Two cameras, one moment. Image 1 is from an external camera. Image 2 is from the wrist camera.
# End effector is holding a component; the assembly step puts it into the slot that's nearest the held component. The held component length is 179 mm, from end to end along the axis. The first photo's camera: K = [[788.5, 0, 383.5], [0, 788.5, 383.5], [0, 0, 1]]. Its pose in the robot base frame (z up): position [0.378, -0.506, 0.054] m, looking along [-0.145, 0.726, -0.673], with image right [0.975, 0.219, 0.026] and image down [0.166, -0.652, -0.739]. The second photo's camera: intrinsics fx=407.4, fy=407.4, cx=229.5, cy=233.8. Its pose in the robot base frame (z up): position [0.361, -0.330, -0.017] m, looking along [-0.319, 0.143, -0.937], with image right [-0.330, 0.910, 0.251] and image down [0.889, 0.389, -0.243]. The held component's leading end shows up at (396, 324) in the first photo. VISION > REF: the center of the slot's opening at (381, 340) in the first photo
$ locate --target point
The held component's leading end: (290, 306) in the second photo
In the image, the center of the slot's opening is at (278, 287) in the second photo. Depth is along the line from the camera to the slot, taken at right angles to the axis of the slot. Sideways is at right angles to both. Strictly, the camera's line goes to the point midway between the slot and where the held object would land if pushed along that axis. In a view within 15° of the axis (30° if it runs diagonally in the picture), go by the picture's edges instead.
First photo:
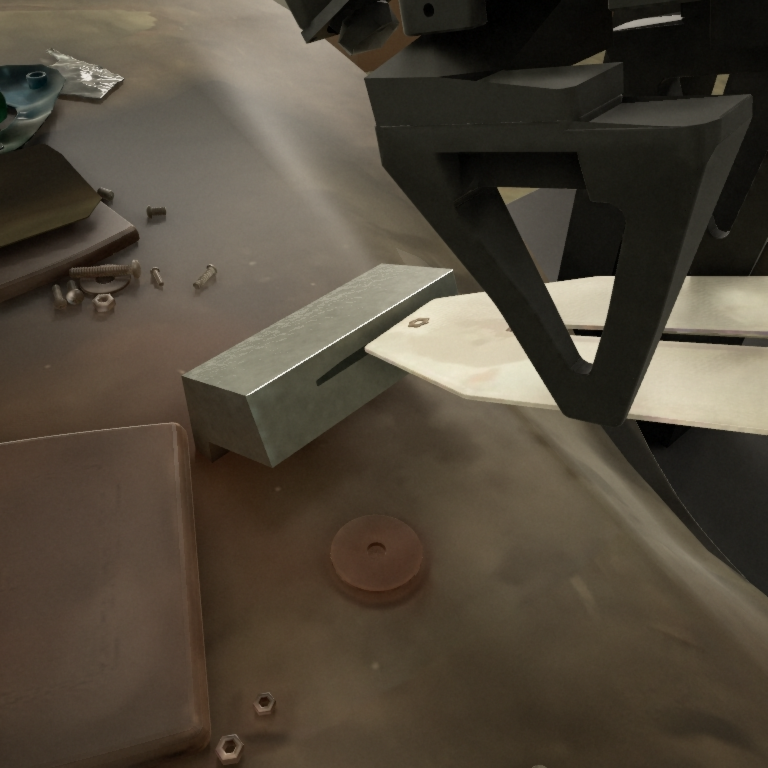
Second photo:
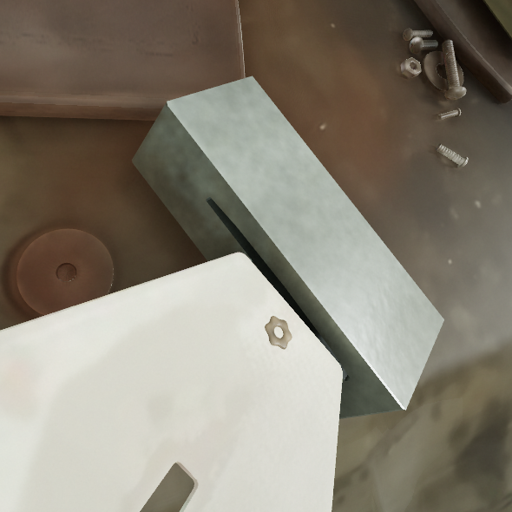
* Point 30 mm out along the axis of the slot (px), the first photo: (444, 351)
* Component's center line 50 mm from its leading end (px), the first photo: (521, 326)
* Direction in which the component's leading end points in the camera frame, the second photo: [0.50, -0.49, 0.71]
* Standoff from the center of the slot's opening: 4.9 mm
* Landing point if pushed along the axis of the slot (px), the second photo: (299, 295)
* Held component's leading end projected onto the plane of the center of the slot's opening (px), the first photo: (387, 323)
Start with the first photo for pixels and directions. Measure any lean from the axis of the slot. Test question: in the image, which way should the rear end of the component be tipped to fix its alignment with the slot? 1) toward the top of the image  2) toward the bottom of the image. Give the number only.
2
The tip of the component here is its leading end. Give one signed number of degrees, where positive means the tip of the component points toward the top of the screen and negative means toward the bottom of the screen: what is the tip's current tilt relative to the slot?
-6
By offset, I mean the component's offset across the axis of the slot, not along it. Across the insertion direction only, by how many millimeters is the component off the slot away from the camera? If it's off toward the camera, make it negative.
+1.4 mm
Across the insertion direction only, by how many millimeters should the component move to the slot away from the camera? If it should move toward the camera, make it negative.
-1.4 mm
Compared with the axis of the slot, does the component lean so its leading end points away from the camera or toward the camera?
Toward
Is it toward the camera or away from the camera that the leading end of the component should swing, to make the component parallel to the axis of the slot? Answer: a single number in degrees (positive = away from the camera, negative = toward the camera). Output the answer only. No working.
4
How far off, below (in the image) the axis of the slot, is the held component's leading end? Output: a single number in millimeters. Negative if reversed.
-6.1
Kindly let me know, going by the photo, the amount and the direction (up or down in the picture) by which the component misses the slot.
Up, 6.1 mm
